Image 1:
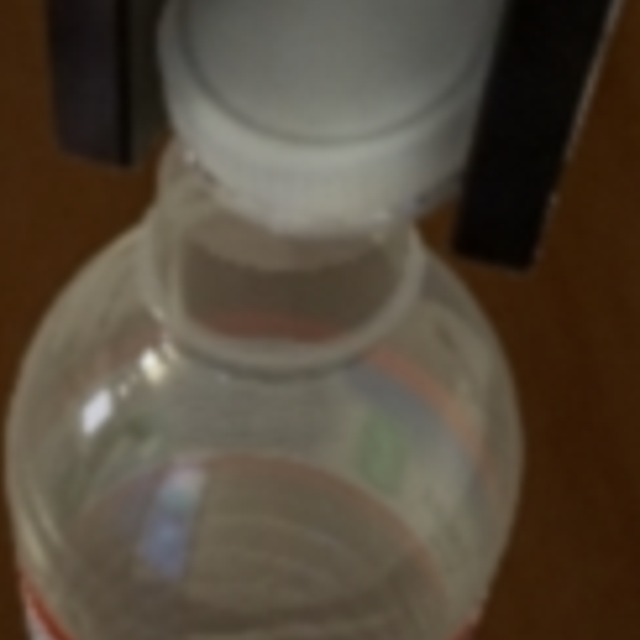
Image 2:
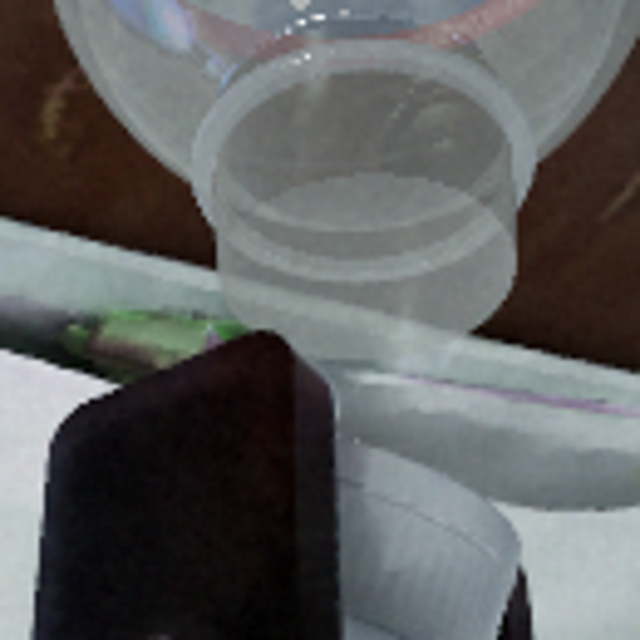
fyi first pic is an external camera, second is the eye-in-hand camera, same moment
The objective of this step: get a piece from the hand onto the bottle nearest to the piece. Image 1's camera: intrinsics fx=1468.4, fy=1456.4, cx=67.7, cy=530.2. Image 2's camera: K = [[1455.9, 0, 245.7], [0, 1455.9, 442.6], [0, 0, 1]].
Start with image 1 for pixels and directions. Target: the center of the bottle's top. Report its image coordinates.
[285, 176]

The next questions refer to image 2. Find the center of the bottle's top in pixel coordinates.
[366, 275]

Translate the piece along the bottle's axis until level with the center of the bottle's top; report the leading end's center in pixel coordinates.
[341, 329]

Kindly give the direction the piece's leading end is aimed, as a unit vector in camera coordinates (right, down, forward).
[0.30, -0.89, 0.34]

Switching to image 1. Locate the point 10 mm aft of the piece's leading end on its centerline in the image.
[336, 16]

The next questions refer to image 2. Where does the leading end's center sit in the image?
[346, 503]

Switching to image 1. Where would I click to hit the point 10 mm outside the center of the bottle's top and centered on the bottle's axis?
[292, 95]

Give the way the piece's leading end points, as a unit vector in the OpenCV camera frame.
[0.19, 0.23, 0.95]

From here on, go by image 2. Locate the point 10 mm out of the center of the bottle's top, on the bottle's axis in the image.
[370, 375]

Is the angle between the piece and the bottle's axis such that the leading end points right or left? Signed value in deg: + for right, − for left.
17.5

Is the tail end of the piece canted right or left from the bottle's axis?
left

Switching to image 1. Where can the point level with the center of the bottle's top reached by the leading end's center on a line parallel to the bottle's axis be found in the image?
[320, 229]

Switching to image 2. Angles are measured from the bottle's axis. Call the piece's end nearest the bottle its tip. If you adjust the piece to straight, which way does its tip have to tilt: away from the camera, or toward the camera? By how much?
Away from the camera, 9.4 degrees

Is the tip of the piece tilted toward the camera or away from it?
toward

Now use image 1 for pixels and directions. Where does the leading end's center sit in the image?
[338, 83]

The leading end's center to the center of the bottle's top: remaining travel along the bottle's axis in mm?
17.4 mm

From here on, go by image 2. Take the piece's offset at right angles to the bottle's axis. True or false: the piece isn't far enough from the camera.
False

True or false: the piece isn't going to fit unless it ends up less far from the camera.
True

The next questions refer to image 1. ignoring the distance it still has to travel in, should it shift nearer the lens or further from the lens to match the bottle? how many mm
further from the lens, 6.6 mm
